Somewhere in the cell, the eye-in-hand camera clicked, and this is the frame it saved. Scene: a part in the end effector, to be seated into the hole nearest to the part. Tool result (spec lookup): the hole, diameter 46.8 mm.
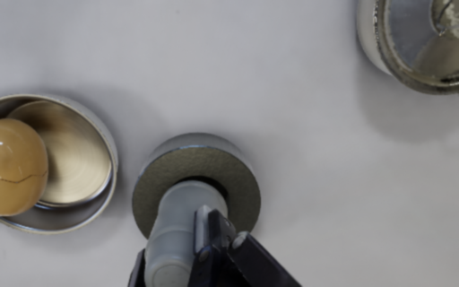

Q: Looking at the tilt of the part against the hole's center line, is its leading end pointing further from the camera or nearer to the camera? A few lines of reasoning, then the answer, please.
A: Leading end at [193, 211]
50 mm back along its center line: [181, 255]
If it were straight, that would be at [191, 259]
The difference has a component of 4.0 px nearer to the camera
At about 1.57 px/mm, that's 4.0 / 1.57 = 2.5 mm
Its tail end leans asin(2.5 / 50) = 3° that way, so its leading end points further from the camera
So: Further

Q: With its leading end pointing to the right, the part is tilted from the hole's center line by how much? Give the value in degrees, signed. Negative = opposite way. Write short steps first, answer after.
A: Leading end at [193, 211]
50 mm back along its center line: [181, 255]
If it were straight, that would be at [191, 259]
The difference has a component of 10.6 px to the left
At about 1.89 px/mm, that's 10.6 / 1.89 = 5.6 mm
Its tail end leans asin(5.6 / 50) = 6° that way, so its leading end points to the right
So: 6

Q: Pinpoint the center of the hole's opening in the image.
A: [197, 206]

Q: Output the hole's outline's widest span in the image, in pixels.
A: 68 px

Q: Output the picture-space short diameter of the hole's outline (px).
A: 59 px

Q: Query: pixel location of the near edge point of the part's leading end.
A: [194, 179]

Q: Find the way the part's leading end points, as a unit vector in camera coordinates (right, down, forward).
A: [0.03, -0.27, 0.96]

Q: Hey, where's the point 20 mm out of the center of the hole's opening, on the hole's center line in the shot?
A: [197, 222]

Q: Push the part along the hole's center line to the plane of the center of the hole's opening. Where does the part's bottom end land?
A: [193, 206]

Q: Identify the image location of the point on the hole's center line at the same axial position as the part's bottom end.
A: [197, 211]
